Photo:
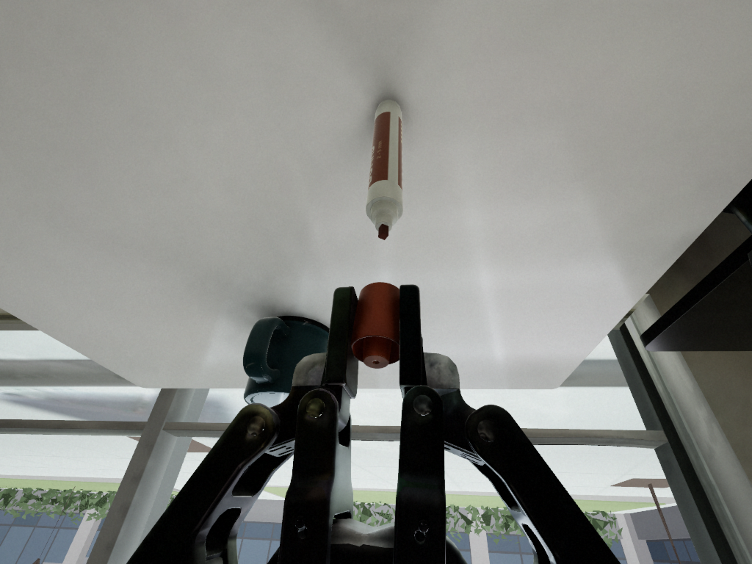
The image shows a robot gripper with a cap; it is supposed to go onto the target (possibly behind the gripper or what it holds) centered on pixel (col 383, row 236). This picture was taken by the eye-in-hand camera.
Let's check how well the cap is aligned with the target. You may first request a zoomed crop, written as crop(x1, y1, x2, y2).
crop(300, 200, 520, 420)
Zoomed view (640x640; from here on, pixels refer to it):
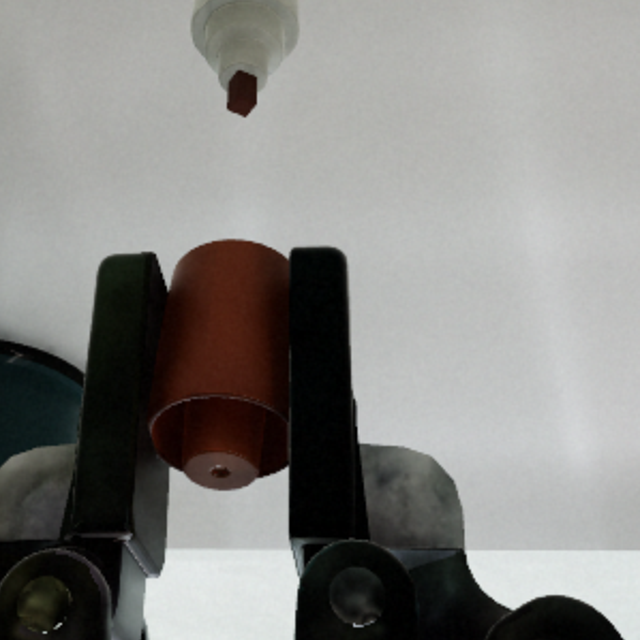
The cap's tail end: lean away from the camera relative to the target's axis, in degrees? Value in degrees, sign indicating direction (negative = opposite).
-7
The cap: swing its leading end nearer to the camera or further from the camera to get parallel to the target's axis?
nearer
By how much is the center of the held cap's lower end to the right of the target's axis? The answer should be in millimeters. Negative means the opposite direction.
+0.4
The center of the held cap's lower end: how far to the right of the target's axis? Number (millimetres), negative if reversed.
+0.4
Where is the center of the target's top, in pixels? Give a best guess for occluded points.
[241, 107]
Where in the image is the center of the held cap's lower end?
[236, 283]
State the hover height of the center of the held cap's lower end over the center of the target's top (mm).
29.1
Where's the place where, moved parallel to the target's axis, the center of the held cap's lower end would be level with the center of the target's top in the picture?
[243, 131]
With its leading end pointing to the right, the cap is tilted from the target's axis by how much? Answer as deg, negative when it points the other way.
+2
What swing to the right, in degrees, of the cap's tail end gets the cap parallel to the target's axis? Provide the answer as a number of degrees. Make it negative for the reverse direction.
+2
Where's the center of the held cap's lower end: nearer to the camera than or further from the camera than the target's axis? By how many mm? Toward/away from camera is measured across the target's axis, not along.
5.3 mm further
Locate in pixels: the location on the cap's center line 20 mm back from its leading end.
[226, 401]
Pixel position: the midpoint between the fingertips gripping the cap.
[230, 282]
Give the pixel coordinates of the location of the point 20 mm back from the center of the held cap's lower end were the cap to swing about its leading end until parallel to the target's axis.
[231, 411]
